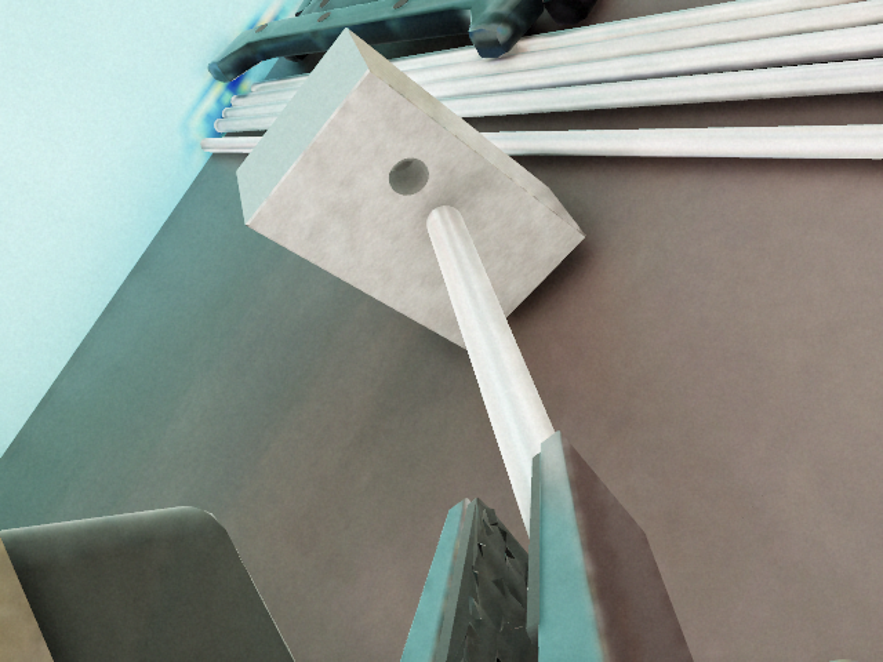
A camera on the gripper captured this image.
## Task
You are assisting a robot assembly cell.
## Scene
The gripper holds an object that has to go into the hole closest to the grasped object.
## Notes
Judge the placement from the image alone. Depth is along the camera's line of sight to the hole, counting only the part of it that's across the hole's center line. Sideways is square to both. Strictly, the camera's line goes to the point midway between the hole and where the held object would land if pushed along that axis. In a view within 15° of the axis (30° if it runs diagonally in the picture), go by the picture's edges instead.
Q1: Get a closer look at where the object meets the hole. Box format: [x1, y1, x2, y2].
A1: [330, 110, 520, 300]
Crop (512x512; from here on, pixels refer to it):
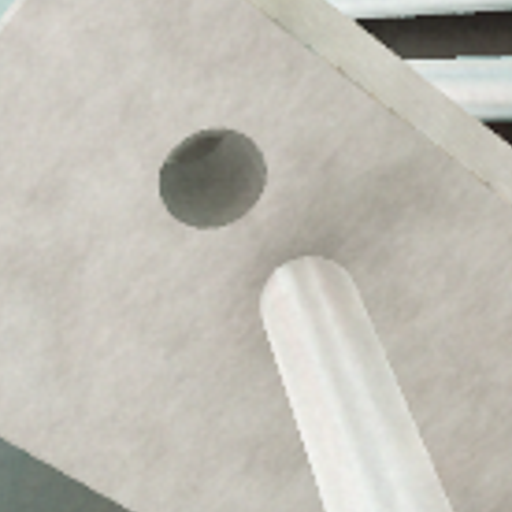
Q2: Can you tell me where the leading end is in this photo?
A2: x=308, y=301
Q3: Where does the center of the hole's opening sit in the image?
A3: x=213, y=179
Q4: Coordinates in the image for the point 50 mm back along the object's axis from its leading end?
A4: x=384, y=501
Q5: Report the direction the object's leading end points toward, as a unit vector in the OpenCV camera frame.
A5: [-0.15, -0.51, 0.85]
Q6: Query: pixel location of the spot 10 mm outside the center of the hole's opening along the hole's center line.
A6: x=233, y=219
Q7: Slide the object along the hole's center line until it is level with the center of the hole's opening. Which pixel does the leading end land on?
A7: x=283, y=254
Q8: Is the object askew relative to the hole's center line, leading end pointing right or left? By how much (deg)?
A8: Right, 3.1 degrees
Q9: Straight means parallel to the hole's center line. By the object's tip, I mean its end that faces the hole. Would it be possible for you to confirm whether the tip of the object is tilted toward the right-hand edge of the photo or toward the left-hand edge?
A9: It is tilted toward the right-hand edge.
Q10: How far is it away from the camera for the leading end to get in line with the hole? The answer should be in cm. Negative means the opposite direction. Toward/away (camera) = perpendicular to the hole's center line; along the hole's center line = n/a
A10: -1.4
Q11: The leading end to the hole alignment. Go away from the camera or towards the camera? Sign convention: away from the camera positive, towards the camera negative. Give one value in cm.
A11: -1.4
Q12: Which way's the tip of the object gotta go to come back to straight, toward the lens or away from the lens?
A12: Toward
